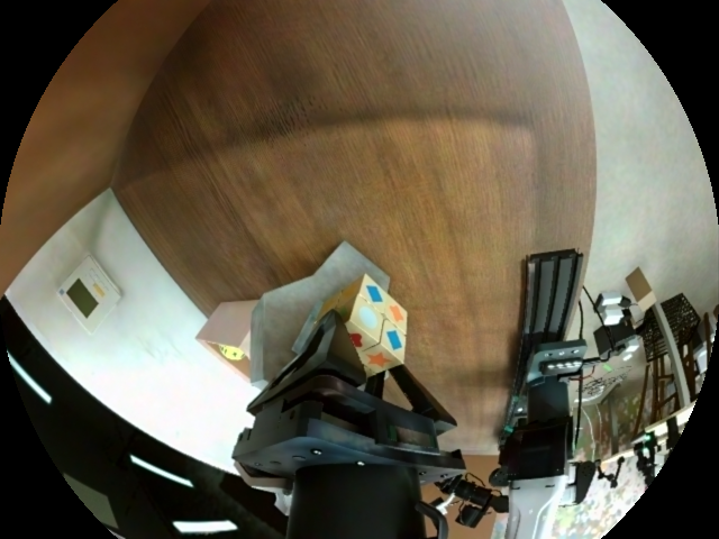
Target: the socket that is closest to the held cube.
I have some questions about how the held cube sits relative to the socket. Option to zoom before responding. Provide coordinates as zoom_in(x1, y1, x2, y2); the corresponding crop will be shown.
zoom_in(210, 230, 370, 390)
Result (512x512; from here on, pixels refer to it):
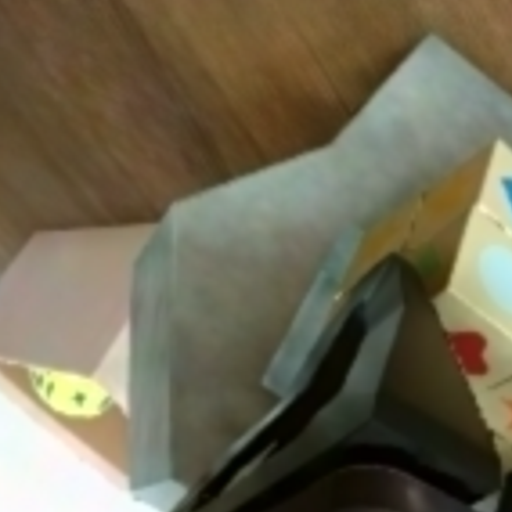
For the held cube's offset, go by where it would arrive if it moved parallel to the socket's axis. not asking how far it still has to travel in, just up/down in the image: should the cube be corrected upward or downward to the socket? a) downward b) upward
b
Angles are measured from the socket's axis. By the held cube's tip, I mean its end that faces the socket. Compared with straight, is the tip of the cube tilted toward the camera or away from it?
The tip is tilted 13° toward the camera.
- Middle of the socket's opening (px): (389, 353)
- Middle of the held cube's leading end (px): (407, 358)
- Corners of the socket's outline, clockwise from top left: (348, 220), (496, 325), (434, 489), (259, 383)
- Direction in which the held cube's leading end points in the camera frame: [-0.69, 0.52, 0.51]
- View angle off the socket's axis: 33°
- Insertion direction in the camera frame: [-0.57, 0.46, 0.68]
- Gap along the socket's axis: 8.4 mm
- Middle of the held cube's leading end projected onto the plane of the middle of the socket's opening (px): (391, 366)
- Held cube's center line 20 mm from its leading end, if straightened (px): (452, 338)
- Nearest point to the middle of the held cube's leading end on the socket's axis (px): (405, 345)
